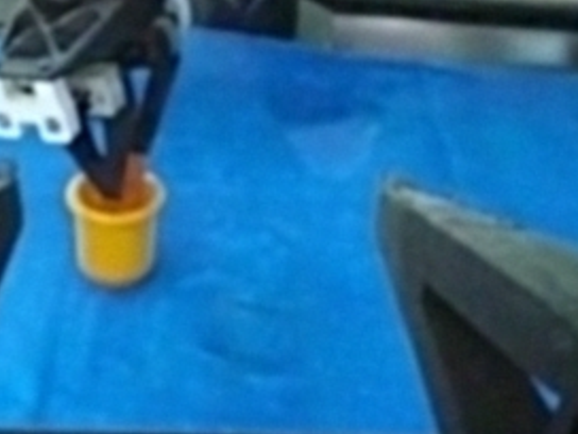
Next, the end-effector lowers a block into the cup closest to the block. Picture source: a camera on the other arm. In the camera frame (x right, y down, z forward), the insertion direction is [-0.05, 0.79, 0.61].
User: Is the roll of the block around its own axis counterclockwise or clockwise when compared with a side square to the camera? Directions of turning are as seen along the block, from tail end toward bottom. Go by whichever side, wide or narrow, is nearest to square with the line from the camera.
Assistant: Clockwise
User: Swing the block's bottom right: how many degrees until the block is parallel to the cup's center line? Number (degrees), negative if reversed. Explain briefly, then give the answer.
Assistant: Bottom at (120, 196)
10 mm back along its center line: (121, 183)
If it were straight, that would be at (120, 183)
The difference has a component of 1.0 px right
At about 1.62 px/mm, that's 1.0 / 1.62 = 0.6 mm
Its tail end leans asin(0.6 / 10) = 3° that way, so its bottom points left
=> 3
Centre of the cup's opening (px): (115, 191)
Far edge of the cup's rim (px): (115, 168)
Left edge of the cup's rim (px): (75, 191)
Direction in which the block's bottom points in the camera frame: [-0.12, 0.79, 0.60]
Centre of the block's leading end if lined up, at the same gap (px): (115, 189)
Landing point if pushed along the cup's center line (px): (120, 197)
